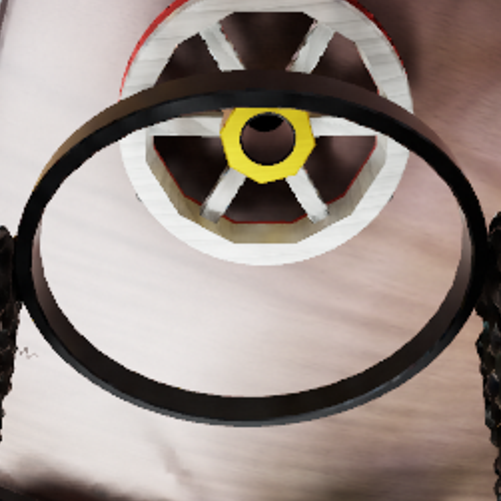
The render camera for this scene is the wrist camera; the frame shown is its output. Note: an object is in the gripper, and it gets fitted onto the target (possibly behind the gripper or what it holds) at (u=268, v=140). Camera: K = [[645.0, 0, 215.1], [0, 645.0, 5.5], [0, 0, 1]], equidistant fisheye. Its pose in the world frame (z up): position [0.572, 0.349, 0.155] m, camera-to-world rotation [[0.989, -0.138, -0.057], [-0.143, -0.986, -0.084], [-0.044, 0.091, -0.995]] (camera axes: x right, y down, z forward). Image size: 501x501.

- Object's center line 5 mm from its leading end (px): (252, 296)
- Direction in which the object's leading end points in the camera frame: [0.03, -0.34, 0.94]
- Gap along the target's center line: 39.8 mm
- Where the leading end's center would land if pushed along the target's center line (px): (250, 184)

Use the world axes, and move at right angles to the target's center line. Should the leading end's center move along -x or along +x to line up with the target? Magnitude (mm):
5.0 mm +x

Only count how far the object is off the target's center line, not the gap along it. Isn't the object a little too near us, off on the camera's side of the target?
No

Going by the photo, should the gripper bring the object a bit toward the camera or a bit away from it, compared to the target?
A bit toward the camera, 9.7 mm.

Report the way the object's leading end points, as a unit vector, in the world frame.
[0.03, 0.26, -0.97]

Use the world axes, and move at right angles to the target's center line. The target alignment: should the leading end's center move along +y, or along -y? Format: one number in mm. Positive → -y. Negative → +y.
-9.4

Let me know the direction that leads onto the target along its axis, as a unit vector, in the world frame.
[0.00, 0.00, -1.00]

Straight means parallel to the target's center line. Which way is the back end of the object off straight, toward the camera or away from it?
Away from the camera, by 15°.

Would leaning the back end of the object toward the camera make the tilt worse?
No
